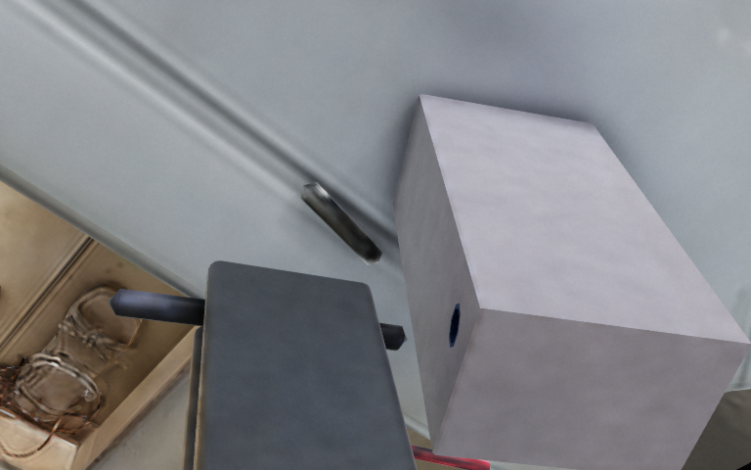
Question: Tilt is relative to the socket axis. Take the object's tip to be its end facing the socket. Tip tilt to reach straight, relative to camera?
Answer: 7° toward the camera.

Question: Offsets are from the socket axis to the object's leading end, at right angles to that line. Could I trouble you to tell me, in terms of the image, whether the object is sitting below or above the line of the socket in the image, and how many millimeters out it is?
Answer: Below, 3.2 mm

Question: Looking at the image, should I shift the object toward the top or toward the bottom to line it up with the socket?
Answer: Shift it toward the top of the image.

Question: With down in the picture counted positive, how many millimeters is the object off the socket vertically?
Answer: 3.2 mm

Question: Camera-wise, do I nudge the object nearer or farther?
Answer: nearer
